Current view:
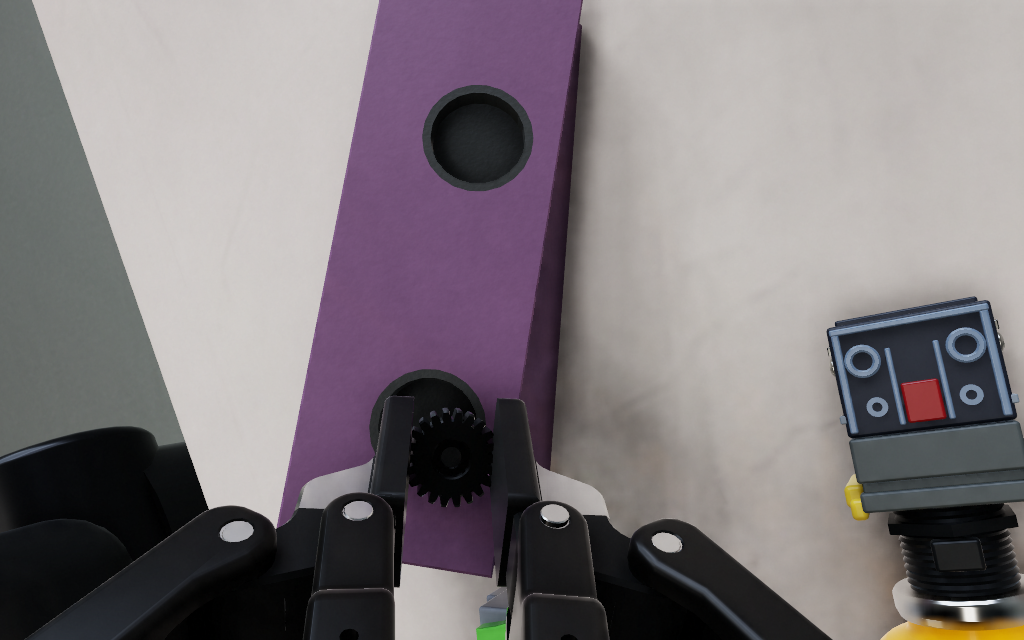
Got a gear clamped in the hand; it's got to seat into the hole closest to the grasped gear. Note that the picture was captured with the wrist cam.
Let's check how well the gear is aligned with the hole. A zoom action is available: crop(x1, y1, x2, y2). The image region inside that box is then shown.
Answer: crop(320, 320, 600, 600)
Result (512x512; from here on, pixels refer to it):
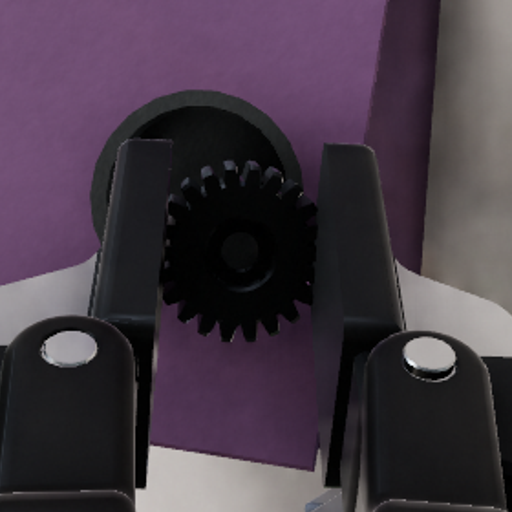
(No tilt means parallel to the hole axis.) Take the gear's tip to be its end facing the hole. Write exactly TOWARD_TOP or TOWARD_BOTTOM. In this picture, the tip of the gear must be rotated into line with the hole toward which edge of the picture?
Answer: TOWARD_BOTTOM
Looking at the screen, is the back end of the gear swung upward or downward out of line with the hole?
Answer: downward
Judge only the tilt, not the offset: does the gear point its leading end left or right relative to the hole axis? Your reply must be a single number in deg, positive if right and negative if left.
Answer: -6
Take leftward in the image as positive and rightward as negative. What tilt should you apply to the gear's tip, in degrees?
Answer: -6°
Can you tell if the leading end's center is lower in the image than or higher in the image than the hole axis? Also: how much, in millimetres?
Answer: lower, 6.0 mm
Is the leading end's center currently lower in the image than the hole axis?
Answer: yes
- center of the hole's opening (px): [197, 196]
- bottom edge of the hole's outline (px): [195, 288]
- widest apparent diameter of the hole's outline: 183 px
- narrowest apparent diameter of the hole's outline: 179 px
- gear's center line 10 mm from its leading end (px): [240, 252]
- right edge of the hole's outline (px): [288, 196]
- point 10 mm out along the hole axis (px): [189, 197]
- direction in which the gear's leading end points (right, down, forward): [-0.11, 0.06, 0.99]
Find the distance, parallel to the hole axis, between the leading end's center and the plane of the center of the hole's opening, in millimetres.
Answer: Can't tell exactly when looking along the axis: roughly 0 to 11 mm. A look from the side would help.
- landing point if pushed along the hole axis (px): [240, 240]
